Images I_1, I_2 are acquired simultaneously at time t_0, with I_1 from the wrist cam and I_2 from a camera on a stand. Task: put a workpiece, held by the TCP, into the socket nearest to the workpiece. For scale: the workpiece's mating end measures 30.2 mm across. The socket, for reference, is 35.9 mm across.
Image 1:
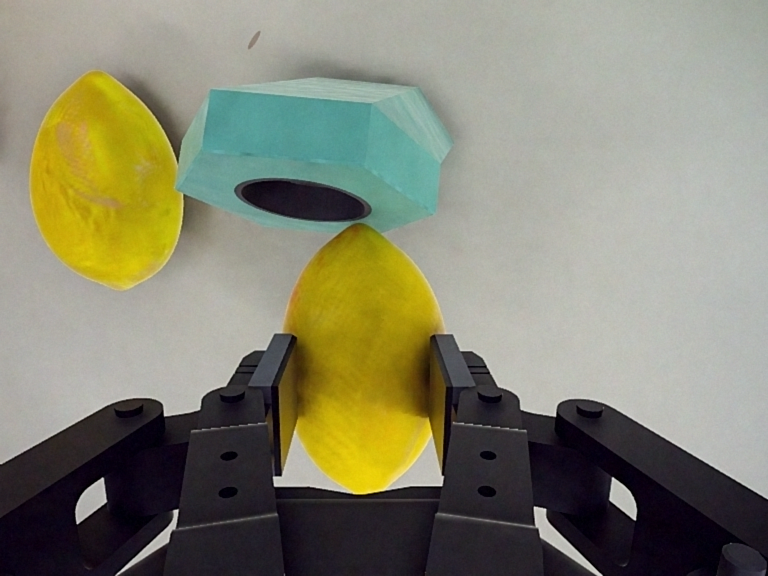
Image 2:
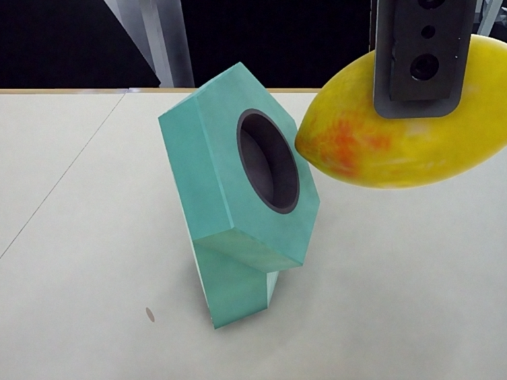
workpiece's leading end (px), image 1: (358, 222)
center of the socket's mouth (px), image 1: (304, 202)
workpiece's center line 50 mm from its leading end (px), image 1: (364, 391)
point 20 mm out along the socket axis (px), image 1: (295, 270)
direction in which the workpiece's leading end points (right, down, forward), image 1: [-0.03, -1.00, -0.02]
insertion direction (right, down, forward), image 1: [0.10, -0.98, 0.16]
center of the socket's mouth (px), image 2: (271, 160)
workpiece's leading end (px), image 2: (294, 146)
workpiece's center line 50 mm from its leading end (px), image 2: (435, 109)
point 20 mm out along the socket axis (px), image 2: (322, 139)
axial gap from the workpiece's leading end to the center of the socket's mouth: 3.3 mm
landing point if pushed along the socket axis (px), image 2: (287, 149)
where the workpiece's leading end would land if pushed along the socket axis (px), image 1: (359, 212)
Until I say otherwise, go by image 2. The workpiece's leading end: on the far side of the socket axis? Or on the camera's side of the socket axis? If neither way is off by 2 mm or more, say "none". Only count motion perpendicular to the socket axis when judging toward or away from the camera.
far side
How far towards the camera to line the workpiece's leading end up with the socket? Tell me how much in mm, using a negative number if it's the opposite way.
16.6
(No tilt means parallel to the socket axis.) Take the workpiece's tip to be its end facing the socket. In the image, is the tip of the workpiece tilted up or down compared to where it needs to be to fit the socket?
up
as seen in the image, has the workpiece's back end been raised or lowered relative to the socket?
it's been lowered.
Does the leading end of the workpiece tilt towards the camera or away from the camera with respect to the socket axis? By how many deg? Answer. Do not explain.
towards, 10.5°
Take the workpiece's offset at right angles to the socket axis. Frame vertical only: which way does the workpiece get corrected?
Toward the bottom
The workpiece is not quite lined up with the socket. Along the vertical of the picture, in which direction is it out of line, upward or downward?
Upward
